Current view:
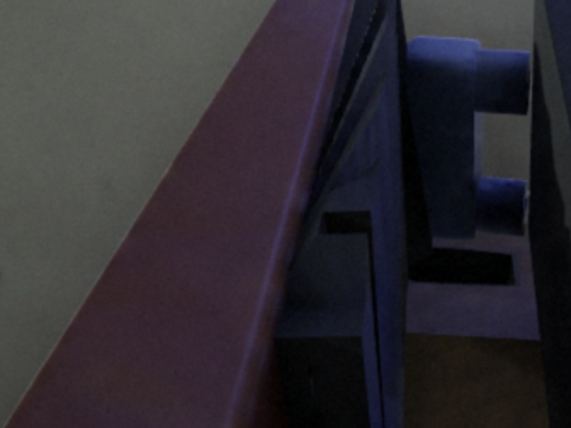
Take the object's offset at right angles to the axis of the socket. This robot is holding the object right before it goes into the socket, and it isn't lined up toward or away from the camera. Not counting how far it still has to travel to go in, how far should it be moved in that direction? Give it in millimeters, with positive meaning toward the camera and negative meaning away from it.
-7.6 mm

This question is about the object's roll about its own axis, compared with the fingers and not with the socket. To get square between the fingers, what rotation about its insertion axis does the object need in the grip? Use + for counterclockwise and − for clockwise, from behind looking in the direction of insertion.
8.3°

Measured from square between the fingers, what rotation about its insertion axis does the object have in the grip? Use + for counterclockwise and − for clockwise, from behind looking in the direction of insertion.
-8.3°

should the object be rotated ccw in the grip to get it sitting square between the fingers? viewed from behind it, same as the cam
yes

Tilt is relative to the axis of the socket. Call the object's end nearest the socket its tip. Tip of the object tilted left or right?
Right

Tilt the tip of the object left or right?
Left

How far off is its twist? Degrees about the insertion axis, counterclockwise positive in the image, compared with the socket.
-9.7

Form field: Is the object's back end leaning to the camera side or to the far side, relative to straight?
The back end leans 11.8° to the camera side.

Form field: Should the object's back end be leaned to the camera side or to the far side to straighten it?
The back end should be leaned 11.8° to the far side.

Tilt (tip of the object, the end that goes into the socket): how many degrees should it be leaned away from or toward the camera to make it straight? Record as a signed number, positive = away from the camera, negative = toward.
-11.8°
